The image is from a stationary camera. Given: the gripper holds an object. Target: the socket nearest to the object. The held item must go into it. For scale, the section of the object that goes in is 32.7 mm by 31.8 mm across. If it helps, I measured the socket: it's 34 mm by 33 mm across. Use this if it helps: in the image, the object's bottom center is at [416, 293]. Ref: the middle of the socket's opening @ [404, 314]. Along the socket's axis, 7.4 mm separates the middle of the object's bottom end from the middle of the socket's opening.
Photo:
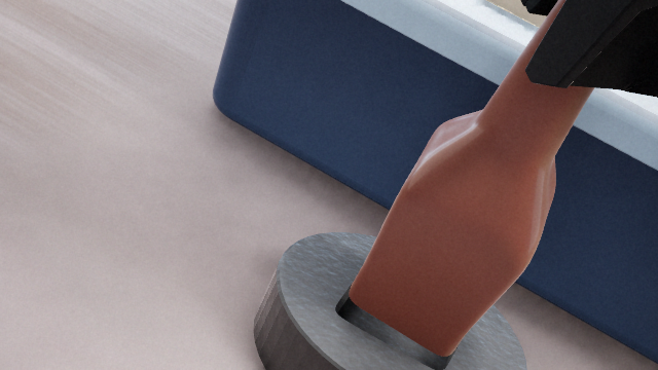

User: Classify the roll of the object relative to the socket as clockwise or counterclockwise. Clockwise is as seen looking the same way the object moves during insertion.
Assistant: counterclockwise
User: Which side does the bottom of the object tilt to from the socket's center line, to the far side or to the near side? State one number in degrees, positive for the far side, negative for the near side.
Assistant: 13
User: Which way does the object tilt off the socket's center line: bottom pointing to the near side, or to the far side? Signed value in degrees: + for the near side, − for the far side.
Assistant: -13
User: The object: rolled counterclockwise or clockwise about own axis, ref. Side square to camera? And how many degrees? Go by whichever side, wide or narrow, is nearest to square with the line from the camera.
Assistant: 3° counterclockwise
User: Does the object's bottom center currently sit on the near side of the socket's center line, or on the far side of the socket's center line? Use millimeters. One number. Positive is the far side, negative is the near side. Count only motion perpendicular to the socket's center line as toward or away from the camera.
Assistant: 0
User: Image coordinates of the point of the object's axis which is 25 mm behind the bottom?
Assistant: [455, 232]
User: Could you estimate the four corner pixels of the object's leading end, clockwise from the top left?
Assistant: [386, 229], [484, 287], [449, 365], [341, 300]
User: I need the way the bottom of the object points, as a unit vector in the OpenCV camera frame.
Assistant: [-0.34, 0.68, 0.65]
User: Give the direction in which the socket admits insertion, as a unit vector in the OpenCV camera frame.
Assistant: [-0.38, 0.81, 0.45]
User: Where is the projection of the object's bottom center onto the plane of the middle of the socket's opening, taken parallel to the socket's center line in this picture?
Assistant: [404, 314]
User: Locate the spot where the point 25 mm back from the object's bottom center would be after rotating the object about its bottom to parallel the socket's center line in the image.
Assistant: [456, 218]
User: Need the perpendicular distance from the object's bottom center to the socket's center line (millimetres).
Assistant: 0
